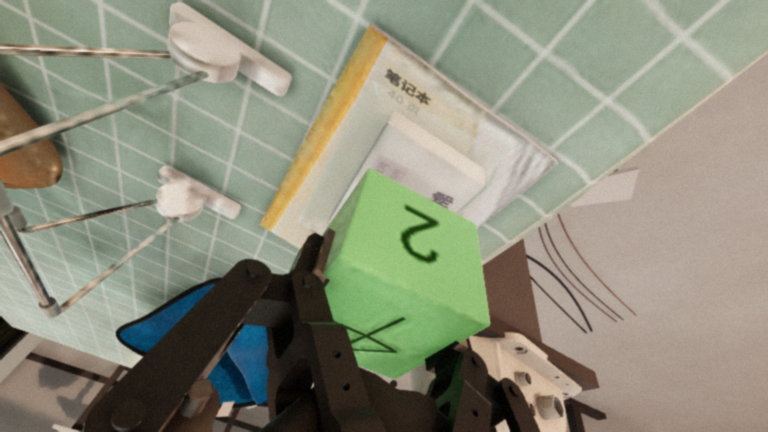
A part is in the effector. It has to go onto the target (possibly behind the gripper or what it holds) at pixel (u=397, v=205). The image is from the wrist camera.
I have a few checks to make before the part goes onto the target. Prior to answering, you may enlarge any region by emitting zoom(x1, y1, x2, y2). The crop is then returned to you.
zoom(200, 0, 610, 410)
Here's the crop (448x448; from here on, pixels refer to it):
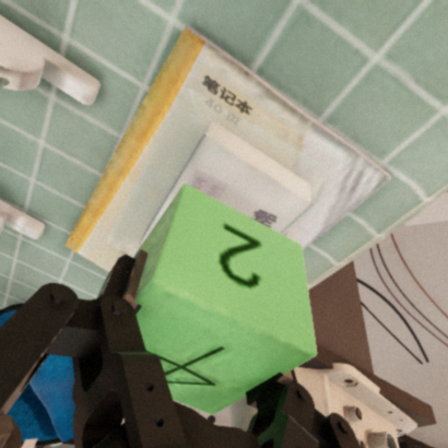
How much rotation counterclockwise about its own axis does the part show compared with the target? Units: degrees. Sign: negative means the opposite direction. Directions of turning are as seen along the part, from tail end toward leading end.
-3
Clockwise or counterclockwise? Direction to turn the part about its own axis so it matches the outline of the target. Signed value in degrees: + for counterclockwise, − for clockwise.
3
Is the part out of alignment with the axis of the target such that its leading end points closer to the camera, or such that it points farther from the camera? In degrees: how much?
5 deg farther
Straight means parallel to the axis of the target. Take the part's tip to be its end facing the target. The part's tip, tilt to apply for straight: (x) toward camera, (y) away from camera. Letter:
x
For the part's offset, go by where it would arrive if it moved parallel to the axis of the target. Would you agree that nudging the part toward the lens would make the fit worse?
Yes
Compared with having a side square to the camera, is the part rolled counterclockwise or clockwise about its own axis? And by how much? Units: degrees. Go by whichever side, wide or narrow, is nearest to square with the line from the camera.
25 deg clockwise
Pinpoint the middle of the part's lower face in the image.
[207, 256]
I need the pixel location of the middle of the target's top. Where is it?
[215, 224]
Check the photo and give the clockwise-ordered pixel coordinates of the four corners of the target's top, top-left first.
[202, 125], [323, 198], [224, 290], [132, 245]
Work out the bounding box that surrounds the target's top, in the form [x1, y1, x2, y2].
[132, 125, 323, 290]
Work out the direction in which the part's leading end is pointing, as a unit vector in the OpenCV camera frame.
[0.13, -0.63, 0.77]
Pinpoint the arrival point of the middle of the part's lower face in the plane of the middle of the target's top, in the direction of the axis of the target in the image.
[218, 211]
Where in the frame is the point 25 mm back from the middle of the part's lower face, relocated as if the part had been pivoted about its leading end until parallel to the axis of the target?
[199, 293]
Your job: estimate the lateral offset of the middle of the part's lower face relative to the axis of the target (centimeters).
1.18
